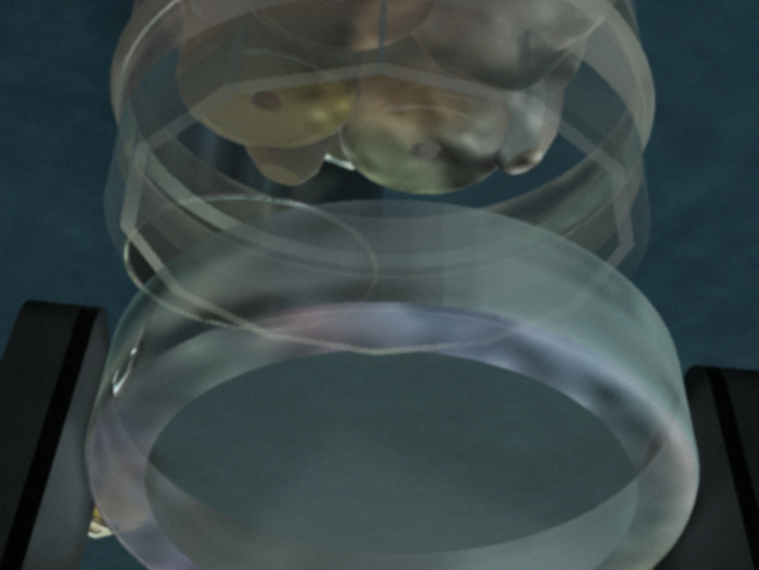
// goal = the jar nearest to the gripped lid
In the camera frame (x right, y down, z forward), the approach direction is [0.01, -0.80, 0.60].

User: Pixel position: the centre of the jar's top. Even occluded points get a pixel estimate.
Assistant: (370,238)
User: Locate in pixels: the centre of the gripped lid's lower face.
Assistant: (393,406)
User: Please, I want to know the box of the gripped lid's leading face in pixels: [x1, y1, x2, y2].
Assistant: [108, 199, 679, 553]
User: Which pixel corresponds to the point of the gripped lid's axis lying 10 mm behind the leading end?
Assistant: (390,496)
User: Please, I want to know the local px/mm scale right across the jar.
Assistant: 10.4
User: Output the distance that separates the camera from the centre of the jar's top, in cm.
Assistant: 10.6 cm
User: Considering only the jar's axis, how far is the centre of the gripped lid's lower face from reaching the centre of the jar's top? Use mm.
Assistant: 12 mm
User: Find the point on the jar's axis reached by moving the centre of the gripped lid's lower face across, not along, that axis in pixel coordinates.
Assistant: (366,350)
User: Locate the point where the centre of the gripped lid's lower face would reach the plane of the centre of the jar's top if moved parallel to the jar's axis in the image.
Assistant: (395,300)
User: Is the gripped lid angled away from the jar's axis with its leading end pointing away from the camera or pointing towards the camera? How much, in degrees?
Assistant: away, 12°
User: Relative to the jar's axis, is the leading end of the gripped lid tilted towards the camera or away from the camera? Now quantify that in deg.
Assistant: away, 12°
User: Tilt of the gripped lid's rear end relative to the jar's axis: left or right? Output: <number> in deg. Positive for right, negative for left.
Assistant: -1
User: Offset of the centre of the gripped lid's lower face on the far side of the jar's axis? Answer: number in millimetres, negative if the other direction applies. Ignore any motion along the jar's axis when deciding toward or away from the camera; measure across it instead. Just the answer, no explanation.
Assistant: 12
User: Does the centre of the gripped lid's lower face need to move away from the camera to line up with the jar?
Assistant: no
